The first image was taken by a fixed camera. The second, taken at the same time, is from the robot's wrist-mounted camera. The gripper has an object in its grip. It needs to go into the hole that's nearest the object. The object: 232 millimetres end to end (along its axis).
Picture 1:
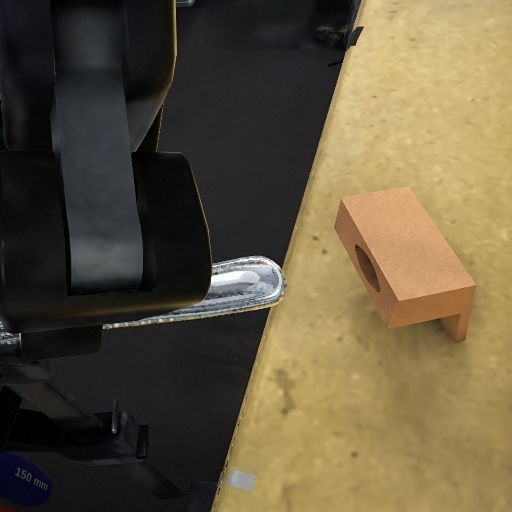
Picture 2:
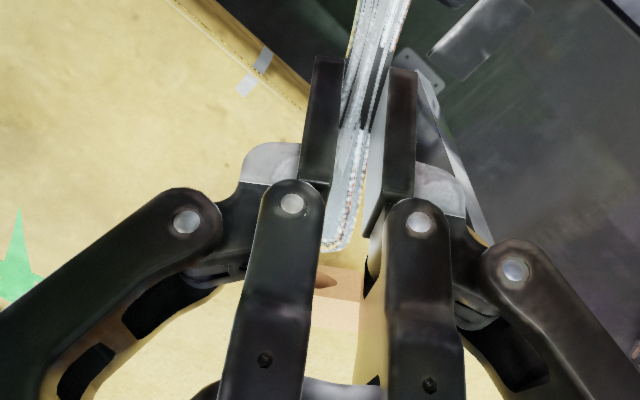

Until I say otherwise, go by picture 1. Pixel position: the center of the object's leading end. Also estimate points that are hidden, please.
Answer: [285, 276]

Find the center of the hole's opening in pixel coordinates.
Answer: [367, 267]

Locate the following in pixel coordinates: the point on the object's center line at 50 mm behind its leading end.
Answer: [130, 304]

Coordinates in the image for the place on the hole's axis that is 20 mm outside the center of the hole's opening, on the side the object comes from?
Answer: [313, 278]

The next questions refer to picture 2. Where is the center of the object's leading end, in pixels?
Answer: [317, 249]

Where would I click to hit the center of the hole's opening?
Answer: [312, 279]

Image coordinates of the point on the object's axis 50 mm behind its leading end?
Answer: [343, 155]

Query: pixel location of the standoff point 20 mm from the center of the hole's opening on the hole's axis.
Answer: [319, 253]

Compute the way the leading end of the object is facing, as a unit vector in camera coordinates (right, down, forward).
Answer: [-0.15, 0.63, 0.76]

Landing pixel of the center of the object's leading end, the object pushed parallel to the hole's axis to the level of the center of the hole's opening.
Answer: [306, 291]

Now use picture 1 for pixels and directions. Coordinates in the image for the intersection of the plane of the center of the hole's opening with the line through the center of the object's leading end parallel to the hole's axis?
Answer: [373, 259]

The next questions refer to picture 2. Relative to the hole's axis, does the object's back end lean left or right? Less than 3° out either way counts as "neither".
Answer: neither

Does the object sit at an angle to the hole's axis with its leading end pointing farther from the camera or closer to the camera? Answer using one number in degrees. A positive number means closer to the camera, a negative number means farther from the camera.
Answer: 0

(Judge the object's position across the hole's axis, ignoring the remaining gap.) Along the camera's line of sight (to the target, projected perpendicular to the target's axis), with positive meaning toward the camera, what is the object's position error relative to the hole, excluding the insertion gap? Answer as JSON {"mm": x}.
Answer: {"mm": 6.8}

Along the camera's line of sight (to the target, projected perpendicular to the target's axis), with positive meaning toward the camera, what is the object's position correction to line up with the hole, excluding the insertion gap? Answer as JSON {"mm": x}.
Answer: {"mm": -6.8}

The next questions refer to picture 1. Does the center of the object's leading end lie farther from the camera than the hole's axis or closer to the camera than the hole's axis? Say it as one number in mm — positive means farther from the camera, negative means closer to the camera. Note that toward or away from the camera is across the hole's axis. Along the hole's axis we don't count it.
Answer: -6.5
